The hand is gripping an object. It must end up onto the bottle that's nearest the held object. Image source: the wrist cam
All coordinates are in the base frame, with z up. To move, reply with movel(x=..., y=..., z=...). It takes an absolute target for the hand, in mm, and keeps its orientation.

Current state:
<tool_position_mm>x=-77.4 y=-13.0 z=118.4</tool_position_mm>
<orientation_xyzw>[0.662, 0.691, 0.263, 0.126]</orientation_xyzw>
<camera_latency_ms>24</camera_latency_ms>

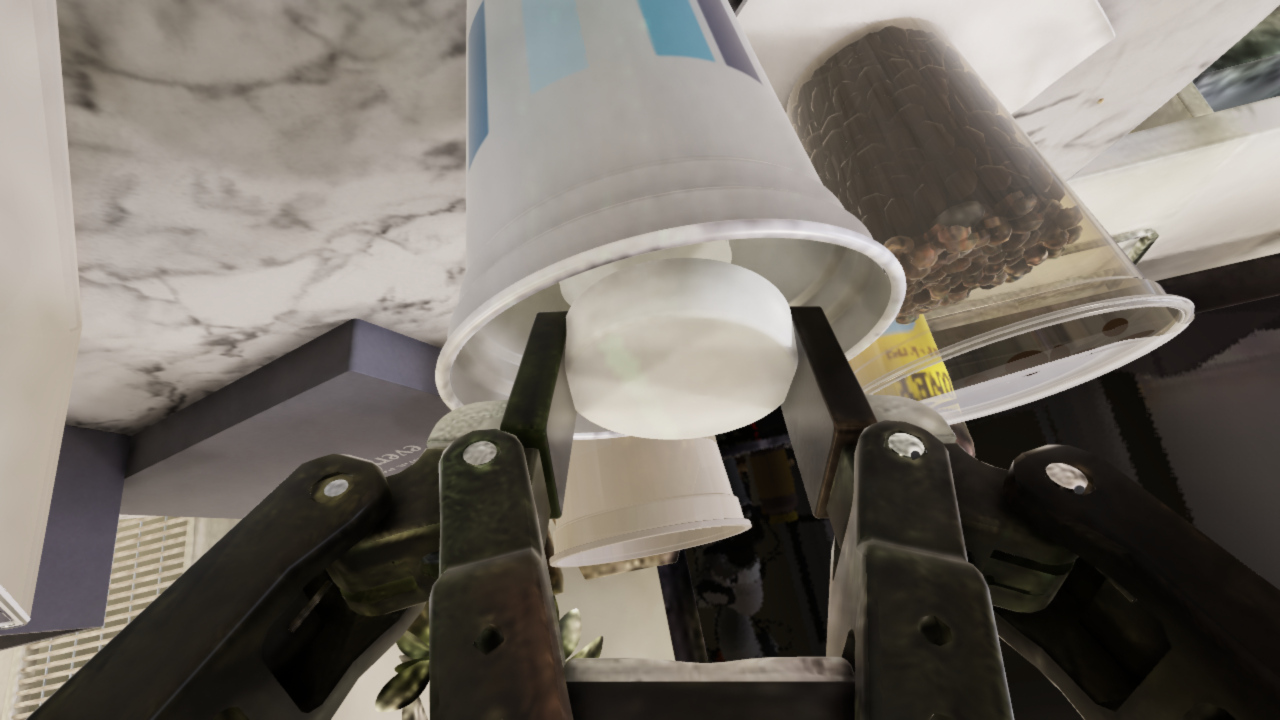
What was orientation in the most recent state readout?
[0.662, 0.691, 0.263, 0.126]
